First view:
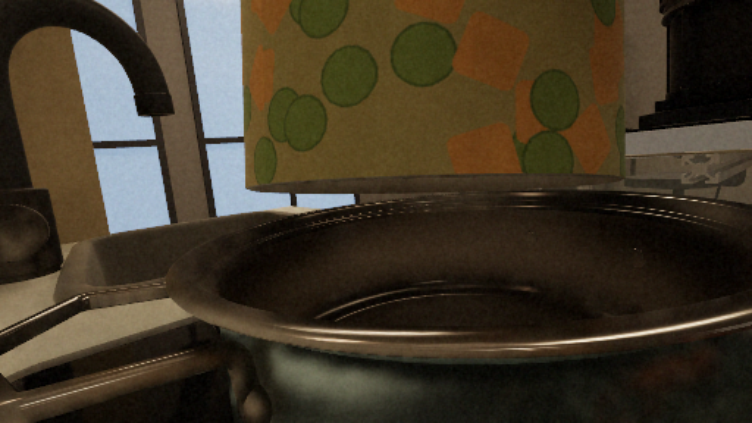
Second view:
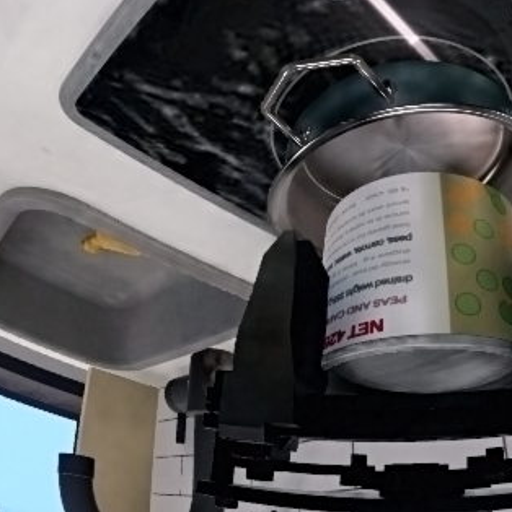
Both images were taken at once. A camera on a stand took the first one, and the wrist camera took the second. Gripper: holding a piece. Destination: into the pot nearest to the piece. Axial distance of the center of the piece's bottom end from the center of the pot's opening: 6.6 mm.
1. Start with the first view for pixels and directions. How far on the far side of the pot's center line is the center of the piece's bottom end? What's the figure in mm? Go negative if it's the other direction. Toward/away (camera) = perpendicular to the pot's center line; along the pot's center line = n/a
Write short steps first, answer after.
The first view: leading end at (423, 188), pot at (448, 218)
The second view: leading end at (422, 237), pot at (416, 213)
Let g be the gap along the axis, d the offset away from the first view's camera, and s the offset to the right in the first view
s ≈ -4.6 mm
In the first view it looks 6.1 mm out along the axis: 0.99 g + 0.17 d + 0.01 s = 6.1
In the second view it looks 0.8 mm across the axis (right is positive): -0.96 d + 0.28 s = 0.8
Solving: g = 6.6 mm, d = -2.2 mm
Answer: -2.2
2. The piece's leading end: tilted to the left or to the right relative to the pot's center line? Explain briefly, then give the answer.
Leading end at (423, 188)
30 mm back along its center line: (420, 32)
If it were straight, that would be at (410, 25)
The difference has a component of 8.8 px to the right
At about 5.39 px/mm, that's 8.8 / 5.39 = 1.6 mm
Its back end leans asin(1.6 / 30) = 3° that way, so its leading end points to the left
Answer: left
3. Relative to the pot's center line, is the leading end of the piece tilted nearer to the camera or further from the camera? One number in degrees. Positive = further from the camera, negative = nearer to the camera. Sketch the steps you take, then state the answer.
If it were straight, the piece would be seen about 85° from end-on
It's seen about 92° from end-on
Its back end leans 92 - 85 = 7° further from the camera, so its leading end points nearer to the camera
Answer: -7
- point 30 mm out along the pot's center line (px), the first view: (438, 63)
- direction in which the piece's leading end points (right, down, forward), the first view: [0.02, 1.00, 0.02]
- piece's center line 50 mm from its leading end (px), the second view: (426, 376)
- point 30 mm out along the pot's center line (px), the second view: (428, 292)
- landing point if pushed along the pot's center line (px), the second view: (419, 221)
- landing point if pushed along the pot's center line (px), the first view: (425, 222)
